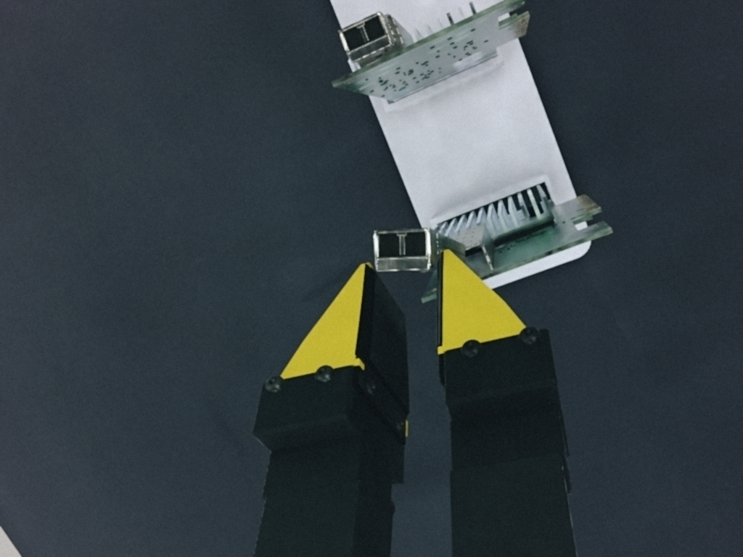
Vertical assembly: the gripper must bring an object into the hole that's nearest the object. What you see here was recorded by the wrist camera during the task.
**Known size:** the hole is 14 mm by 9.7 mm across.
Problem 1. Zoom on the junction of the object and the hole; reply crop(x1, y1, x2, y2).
crop(360, 220, 510, 370)
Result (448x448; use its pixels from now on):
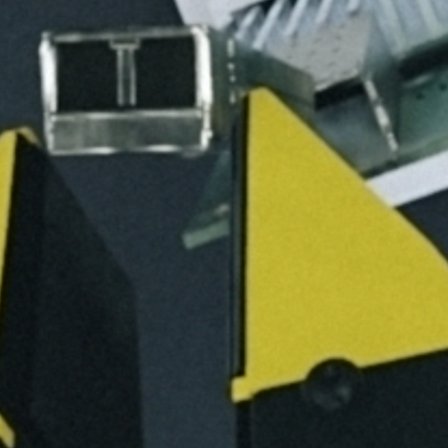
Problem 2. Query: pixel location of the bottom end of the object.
(252, 116)
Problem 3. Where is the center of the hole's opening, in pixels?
(315, 139)
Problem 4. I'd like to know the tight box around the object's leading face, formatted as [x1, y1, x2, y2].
[187, 74, 317, 158]
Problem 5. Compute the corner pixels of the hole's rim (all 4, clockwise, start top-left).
(237, 121), (360, 73), (394, 157), (271, 203)
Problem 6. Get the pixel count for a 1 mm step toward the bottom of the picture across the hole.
9.2
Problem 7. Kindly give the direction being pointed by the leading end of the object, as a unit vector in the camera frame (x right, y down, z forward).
[0.28, 0.02, 0.96]
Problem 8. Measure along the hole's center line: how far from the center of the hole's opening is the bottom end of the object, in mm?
Unclear when looking along the axis: about 0 to 23 mm. A look from the side would help.
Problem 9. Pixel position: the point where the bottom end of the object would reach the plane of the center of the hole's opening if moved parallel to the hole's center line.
(254, 110)
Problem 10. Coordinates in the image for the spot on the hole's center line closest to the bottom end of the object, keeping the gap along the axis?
(313, 146)
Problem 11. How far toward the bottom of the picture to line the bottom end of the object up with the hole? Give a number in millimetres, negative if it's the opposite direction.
3
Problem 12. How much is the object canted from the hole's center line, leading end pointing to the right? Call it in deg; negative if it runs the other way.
6
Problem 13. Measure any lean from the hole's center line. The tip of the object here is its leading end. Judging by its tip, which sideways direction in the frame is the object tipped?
Right
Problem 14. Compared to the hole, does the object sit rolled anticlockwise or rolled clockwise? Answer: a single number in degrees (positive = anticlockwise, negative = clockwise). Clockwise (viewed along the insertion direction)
-19
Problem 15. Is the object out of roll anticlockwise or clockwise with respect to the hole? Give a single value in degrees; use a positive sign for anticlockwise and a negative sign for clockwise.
-19
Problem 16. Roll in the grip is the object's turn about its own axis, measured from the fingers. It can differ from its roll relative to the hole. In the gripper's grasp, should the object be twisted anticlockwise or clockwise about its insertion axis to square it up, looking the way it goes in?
Anticlockwise
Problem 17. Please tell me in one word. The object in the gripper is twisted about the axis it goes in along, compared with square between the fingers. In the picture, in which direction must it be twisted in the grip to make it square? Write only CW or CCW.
CCW
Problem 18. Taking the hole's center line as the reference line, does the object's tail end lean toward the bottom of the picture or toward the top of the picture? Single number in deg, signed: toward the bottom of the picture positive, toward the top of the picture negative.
-13
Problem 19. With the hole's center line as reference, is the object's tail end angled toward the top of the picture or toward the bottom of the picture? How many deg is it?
Up, 13 deg
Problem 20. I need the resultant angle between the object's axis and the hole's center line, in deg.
15 deg
